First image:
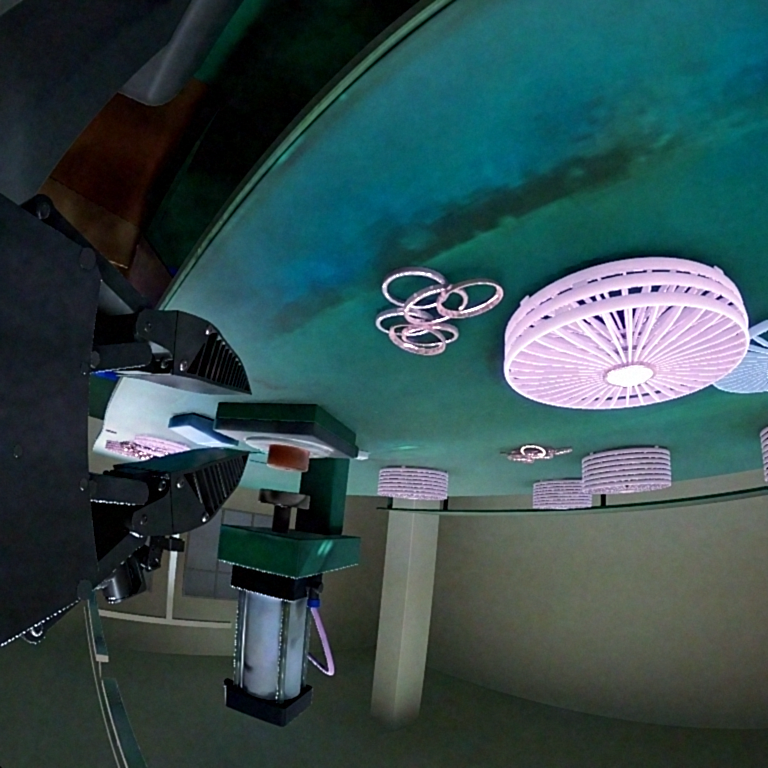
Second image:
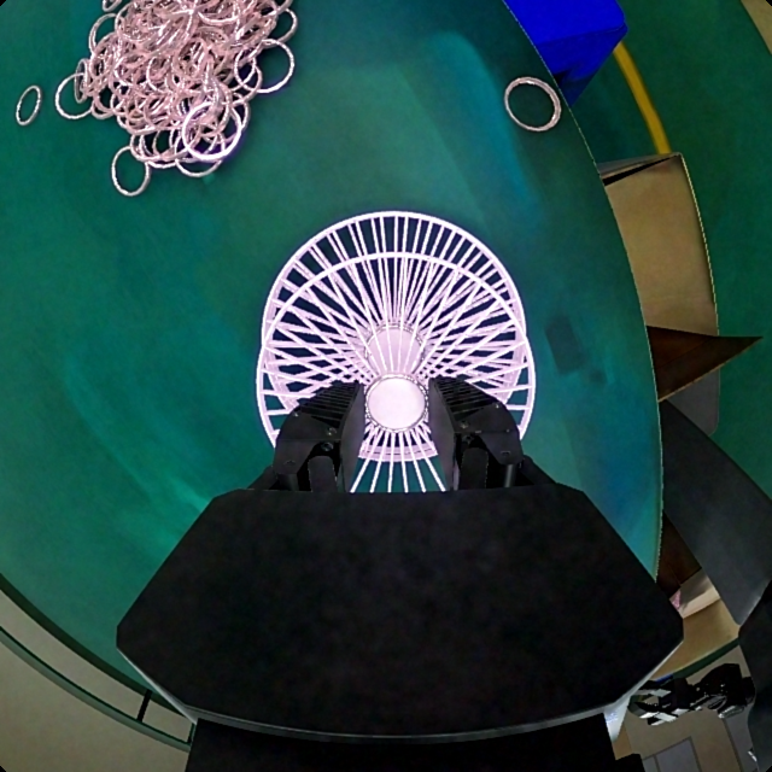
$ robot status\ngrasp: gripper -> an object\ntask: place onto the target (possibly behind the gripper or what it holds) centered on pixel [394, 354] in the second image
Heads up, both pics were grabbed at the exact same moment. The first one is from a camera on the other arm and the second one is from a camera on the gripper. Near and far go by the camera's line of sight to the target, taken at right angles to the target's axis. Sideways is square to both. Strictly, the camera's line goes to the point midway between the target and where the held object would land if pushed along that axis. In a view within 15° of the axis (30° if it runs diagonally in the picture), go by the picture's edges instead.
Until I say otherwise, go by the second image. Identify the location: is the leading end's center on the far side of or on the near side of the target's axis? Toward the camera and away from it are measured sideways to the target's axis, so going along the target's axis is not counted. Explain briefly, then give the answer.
The second image: leading end at [396, 395], target at [394, 354]
The first image: leading end at [164, 453], target at [161, 449]
Let g be the gap along the axis, d the offset away from the second image's camera, and s the offset to the right in the second image
s ≈ 0.5 mm
In the second image it looks 20.4 mm out along the axis: 0.36 g + 0.93 d = 20.4
In the first image it looks 6.5 mm out along the axis: 1.0 g - 0.07 d - 0.05 s = 6.5
Solving: g = 7.8 mm, d = 18.9 mm
Answer: Far side
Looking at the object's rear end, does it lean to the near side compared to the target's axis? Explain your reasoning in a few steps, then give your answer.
Leading end at [396, 395]
10 mm back along its center line: [396, 402]
If it were straight, that would be at [396, 404]
The difference has a component of 1.6 px to the near side
At about 1.82 px/mm, that's 1.6 / 1.82 = 0.9 mm
Its rear end leans asin(0.9 / 10) = 5° that way, so its leading end points to the far side
Answer: Yes
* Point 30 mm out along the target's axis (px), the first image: [158, 462]
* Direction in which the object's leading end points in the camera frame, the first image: [0.17, -0.94, 0.30]
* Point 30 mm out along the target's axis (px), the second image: [394, 379]
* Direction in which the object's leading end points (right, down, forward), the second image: [0.02, -0.35, 0.94]
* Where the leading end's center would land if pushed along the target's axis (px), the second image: [396, 388]
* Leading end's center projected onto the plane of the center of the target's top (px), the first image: [165, 450]
